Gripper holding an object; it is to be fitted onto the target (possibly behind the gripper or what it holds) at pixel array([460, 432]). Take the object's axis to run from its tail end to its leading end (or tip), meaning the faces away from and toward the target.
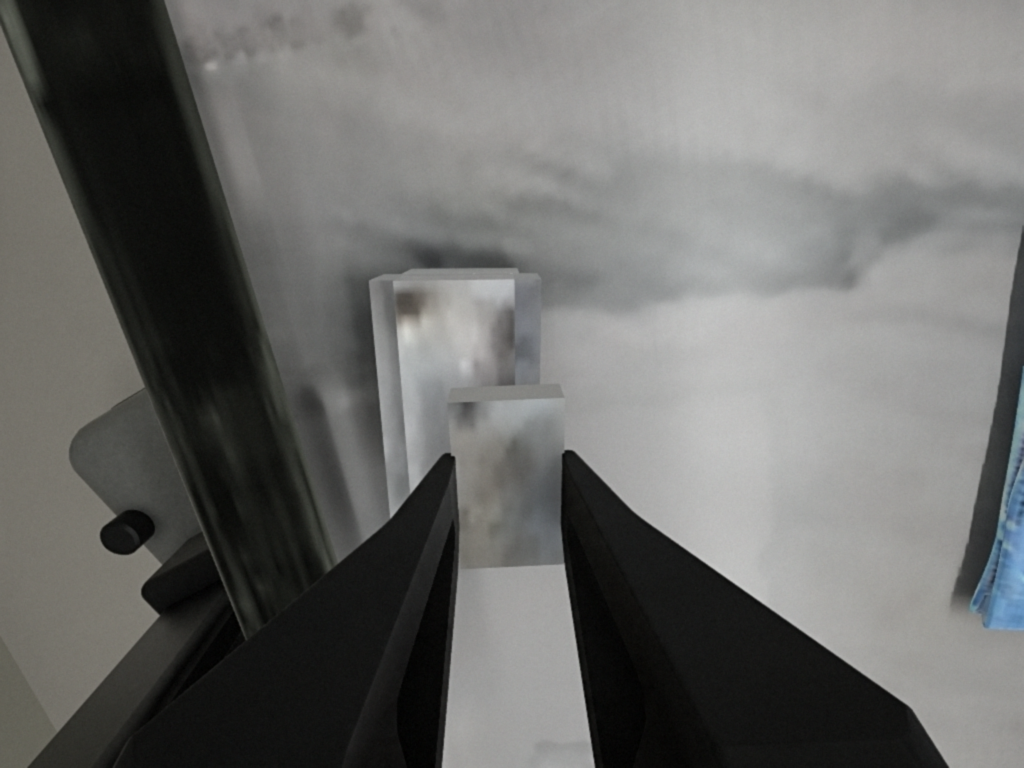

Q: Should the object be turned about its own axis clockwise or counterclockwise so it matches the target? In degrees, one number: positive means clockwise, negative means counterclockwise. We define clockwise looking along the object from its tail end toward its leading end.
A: 1.3
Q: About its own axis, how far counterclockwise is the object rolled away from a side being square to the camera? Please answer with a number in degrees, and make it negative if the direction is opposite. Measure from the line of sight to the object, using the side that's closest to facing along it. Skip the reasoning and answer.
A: -0.7
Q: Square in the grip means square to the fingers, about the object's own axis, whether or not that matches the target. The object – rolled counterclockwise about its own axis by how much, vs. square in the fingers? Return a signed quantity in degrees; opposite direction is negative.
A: 0.8
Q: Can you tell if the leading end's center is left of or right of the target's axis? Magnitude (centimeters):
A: Right, 1.27 cm
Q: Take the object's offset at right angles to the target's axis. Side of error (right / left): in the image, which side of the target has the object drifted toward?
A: Right
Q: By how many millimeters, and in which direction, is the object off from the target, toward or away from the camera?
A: 2.9 mm away from the camera
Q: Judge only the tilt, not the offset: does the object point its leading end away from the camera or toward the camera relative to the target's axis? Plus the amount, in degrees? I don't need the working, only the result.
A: Toward, 1.5°
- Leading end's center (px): (508, 468)
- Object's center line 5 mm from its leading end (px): (508, 479)
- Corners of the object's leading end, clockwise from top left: (450, 387), (559, 383), (559, 540), (462, 545)
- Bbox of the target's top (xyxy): [391, 278, 517, 561]
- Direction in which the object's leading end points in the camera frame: [-0.03, -0.33, 0.94]
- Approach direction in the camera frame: [-0.02, -0.31, 0.95]
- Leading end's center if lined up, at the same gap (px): (456, 453)
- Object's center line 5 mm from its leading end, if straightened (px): (508, 478)
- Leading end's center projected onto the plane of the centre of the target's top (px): (507, 446)
